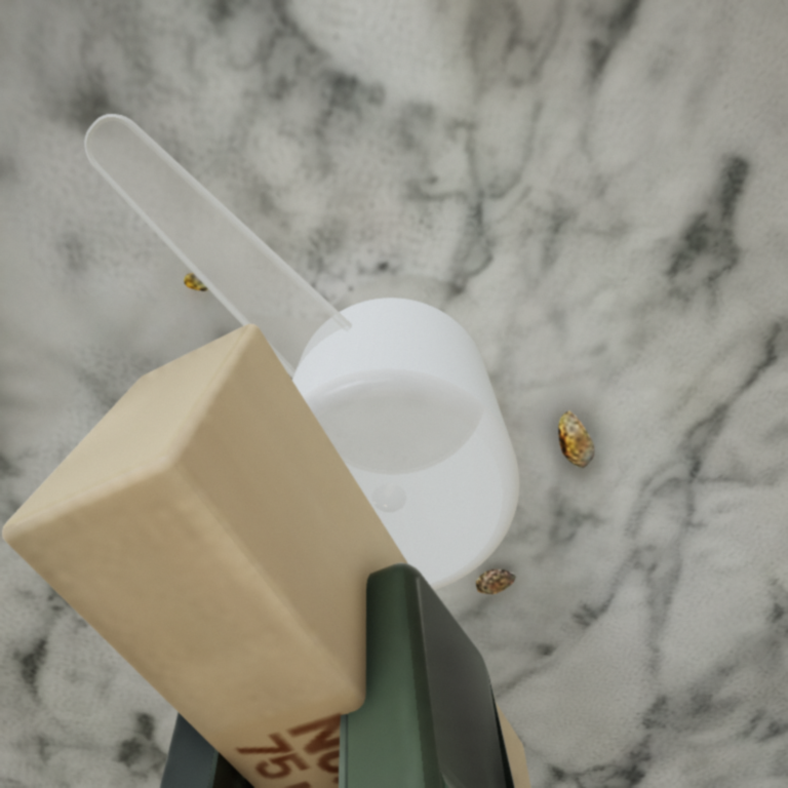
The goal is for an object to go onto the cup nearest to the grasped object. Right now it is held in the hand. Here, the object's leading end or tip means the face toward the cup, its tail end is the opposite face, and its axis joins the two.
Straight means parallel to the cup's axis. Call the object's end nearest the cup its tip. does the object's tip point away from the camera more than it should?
no
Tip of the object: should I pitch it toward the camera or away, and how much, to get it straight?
Away, 4°
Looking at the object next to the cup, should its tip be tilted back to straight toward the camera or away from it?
Its tip should be tilted back away from the camera.
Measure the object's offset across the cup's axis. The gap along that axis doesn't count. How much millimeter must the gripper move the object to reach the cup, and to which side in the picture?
2.5 mm to the right
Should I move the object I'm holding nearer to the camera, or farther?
I should move it farther.
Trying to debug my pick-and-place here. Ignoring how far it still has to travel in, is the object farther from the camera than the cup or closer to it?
Closer
